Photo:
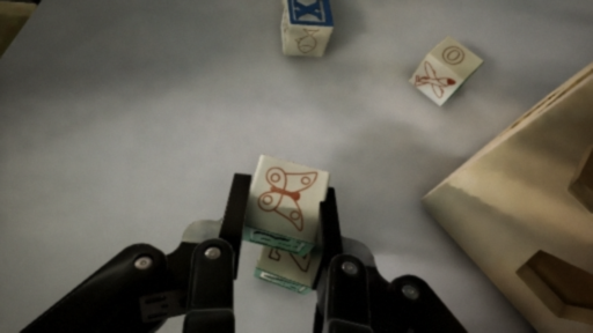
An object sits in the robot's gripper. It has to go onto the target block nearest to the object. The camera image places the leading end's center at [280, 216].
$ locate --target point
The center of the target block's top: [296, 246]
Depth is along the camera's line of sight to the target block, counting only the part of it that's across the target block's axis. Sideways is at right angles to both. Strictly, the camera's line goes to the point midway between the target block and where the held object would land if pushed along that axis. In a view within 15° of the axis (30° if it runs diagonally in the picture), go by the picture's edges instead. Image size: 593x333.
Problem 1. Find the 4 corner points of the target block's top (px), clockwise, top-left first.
[277, 206], [334, 227], [316, 290], [254, 267]
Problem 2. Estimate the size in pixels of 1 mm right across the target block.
2.1
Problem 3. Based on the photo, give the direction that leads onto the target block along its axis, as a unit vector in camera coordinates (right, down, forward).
[-0.15, 0.43, 0.89]
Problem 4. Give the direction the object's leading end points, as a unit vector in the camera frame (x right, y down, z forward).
[-0.15, 0.39, 0.91]
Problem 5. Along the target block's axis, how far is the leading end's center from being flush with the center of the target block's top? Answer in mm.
Unclear when looking along the axis: roughly 0 to 12 mm. A side view would help.
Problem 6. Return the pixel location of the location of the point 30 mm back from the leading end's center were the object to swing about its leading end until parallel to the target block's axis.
[288, 194]
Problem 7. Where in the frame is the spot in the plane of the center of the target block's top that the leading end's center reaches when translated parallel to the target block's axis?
[279, 220]
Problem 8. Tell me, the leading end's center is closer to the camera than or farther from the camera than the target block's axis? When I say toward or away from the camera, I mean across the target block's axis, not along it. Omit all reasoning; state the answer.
farther
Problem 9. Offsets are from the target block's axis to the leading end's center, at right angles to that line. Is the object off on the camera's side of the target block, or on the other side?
the other side
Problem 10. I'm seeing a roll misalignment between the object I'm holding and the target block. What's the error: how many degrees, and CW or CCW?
5.4° CCW
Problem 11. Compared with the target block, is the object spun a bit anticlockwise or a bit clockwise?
anticlockwise
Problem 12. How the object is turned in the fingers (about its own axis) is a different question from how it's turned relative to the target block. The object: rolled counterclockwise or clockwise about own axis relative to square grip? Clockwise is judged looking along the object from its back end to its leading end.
clockwise
